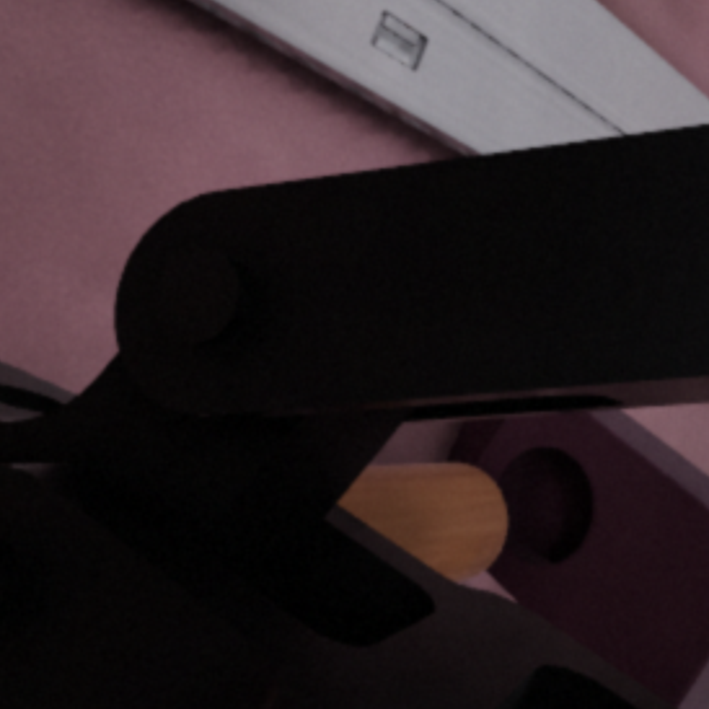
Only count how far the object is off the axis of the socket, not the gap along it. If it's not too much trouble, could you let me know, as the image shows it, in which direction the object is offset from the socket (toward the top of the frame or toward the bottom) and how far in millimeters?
Toward the bottom of the frame, 3.9 mm

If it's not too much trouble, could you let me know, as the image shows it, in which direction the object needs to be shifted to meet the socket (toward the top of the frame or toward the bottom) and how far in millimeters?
Toward the top of the frame, 3.9 mm

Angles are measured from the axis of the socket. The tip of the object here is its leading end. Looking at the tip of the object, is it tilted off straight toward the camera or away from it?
Away

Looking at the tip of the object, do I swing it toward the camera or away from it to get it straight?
Toward

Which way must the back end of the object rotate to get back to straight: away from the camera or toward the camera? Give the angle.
Away from the camera, 12°

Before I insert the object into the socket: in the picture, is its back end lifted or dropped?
Dropped

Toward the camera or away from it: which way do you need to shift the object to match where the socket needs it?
Toward

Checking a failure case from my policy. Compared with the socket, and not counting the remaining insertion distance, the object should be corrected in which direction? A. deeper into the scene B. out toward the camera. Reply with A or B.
B
